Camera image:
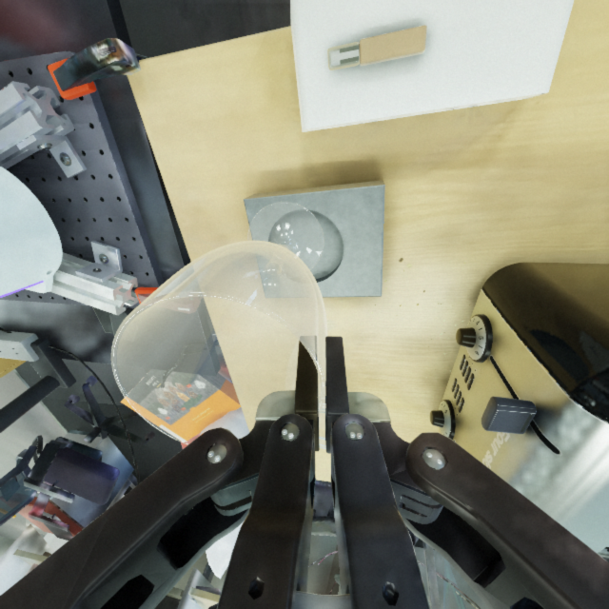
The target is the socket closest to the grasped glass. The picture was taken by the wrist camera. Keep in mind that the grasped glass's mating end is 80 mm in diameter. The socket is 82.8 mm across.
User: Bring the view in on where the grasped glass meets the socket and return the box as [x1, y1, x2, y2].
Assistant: [60, 70, 380, 390]
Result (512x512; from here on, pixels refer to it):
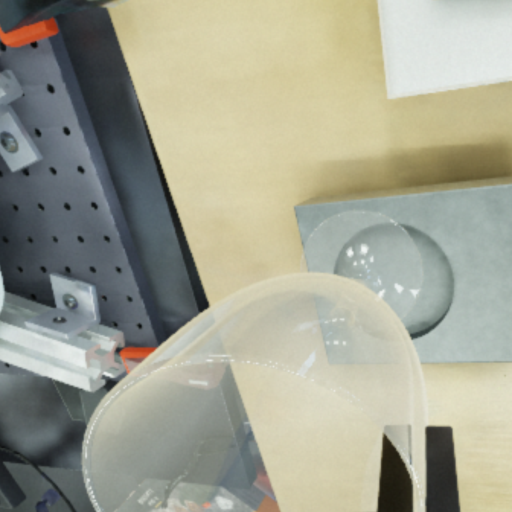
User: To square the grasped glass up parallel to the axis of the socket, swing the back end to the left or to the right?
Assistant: Left
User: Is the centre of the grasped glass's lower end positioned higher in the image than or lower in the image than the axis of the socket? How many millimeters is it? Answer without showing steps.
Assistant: Higher, 9.5 mm
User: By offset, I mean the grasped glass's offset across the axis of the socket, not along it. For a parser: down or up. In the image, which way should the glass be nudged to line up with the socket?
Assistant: down
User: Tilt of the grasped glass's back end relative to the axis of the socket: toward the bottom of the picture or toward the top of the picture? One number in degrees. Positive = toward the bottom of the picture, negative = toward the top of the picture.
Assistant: -3.6
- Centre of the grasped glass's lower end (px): (361, 274)
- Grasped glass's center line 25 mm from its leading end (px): (356, 285)
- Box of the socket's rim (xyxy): [333, 223, 454, 341]
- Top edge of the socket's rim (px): (392, 222)
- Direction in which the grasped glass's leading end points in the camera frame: [0.06, -0.47, 0.88]
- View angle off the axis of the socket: 22.4 degrees
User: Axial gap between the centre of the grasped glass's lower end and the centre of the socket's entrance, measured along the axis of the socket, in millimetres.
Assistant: Unclear from this far: about 0 to 22 mm. A closer look would settle it.
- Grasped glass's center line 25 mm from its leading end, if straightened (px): (351, 287)
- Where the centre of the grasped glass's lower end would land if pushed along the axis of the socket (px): (364, 271)
